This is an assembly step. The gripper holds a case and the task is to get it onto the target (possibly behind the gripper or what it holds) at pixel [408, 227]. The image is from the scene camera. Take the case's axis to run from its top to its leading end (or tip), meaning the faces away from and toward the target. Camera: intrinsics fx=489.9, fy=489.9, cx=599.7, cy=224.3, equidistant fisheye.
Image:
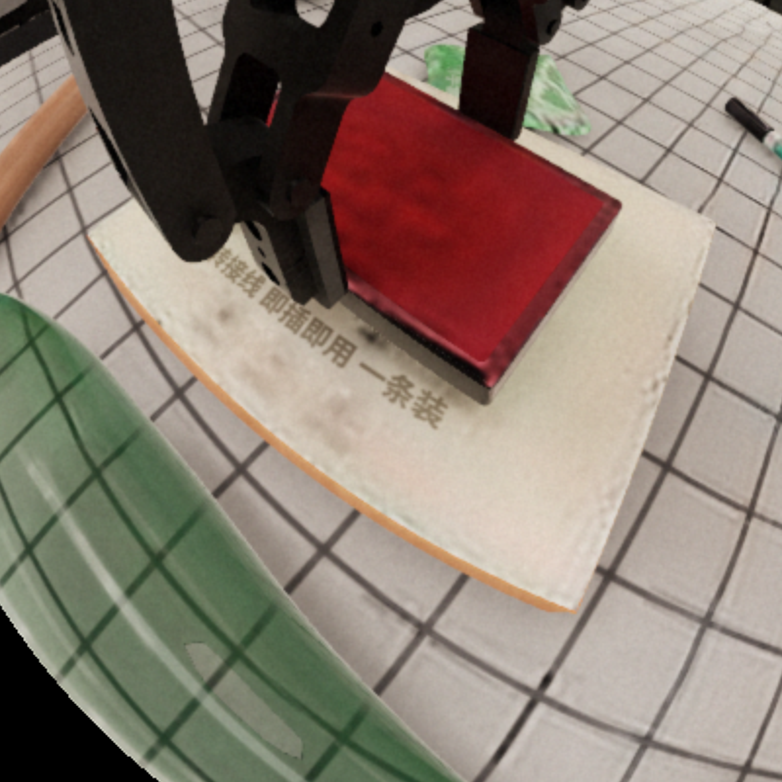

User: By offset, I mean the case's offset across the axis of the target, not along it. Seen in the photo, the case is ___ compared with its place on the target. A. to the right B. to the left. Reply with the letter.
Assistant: B

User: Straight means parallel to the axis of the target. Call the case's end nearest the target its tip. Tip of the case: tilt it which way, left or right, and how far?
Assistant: 2° to the left

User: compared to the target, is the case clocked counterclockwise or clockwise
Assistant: clockwise

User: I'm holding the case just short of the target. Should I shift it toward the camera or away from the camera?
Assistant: I should shift it away from the camera.

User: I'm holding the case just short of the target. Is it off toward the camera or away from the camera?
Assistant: It's off toward the camera.

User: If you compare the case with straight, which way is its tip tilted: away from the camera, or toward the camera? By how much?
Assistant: Away from the camera, 4 degrees

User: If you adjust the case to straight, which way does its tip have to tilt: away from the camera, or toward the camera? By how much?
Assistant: Toward the camera, 4 degrees
